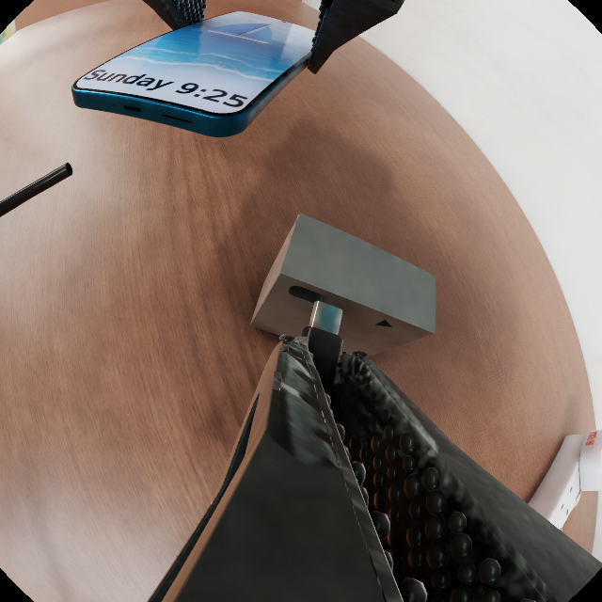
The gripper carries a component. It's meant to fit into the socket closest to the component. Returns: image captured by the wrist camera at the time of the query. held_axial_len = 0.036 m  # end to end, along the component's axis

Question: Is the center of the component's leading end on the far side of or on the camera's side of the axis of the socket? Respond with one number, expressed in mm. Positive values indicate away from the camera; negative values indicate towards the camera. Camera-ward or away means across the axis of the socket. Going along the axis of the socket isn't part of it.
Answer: -3
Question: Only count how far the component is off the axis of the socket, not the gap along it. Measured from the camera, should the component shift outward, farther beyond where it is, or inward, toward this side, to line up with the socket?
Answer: Outward
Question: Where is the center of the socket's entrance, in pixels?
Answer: (308, 295)
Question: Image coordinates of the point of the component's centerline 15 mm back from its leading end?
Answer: (316, 359)
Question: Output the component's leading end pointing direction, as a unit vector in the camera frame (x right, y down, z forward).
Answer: [0.24, -0.89, 0.38]
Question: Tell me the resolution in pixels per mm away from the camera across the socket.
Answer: 1.5
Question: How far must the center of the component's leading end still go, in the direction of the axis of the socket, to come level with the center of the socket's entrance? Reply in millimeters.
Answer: 3 mm
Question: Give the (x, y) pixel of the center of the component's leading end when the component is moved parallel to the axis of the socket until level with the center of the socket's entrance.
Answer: (331, 295)
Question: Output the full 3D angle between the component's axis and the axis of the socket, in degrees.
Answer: 2°
